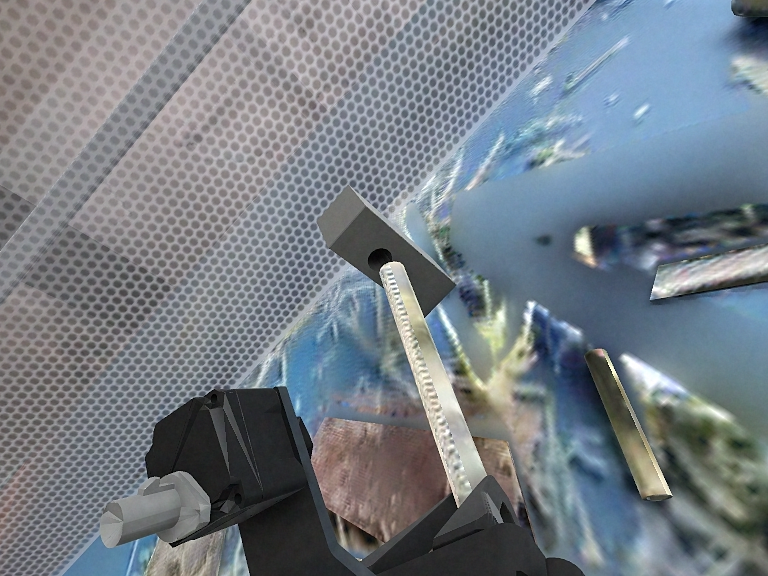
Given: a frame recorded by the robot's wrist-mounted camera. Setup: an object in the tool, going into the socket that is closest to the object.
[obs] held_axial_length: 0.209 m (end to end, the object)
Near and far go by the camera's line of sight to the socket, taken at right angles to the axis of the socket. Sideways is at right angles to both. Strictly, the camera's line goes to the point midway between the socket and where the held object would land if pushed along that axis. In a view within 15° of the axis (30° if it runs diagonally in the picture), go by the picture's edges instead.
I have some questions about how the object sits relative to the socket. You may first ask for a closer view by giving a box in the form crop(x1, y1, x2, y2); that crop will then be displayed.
crop(330, 220, 470, 360)
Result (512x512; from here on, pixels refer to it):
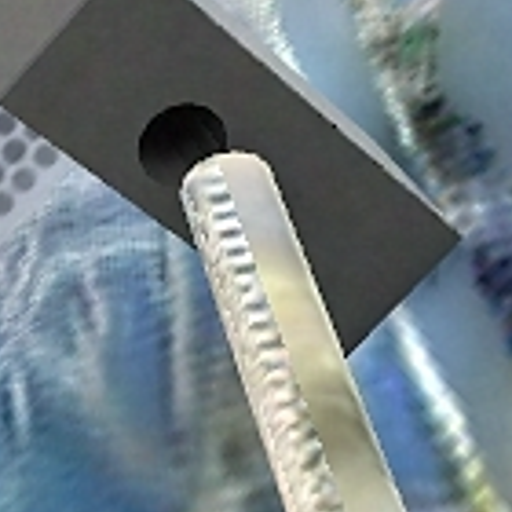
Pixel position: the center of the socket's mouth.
x=182, y=145
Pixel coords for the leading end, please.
x=226, y=185
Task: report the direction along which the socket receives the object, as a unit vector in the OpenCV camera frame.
[-0.30, -0.48, 0.82]
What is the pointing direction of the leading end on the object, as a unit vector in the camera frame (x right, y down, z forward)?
[-0.24, -0.72, 0.65]
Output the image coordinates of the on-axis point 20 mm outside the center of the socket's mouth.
x=212, y=189
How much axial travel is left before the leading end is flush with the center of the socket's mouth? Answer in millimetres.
23.5 mm
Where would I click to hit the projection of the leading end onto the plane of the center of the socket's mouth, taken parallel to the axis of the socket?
x=190, y=133
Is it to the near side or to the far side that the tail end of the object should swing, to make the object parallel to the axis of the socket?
near side
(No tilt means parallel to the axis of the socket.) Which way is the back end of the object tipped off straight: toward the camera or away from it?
The back end is tipped away from the camera.
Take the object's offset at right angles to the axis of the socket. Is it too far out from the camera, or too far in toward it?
Too far in toward the camera, 1.3 mm.
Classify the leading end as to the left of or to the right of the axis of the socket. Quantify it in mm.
right, 2.7 mm
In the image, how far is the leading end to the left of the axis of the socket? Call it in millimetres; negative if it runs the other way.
-2.7
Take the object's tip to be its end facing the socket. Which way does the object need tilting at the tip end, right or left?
Left
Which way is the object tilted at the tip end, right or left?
Right
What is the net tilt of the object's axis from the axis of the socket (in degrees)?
17°
